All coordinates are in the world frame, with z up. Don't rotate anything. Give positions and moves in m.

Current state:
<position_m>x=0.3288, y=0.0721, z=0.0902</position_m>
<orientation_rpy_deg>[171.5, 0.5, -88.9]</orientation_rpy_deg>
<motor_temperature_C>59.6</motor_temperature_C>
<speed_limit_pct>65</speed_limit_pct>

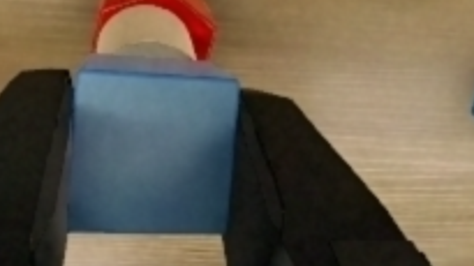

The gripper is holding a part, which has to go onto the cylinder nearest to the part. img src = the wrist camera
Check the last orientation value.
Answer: [171.5, 0.5, -88.9]

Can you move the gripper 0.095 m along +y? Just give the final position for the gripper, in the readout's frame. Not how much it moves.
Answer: x=0.3288, y=0.1671, z=0.0902
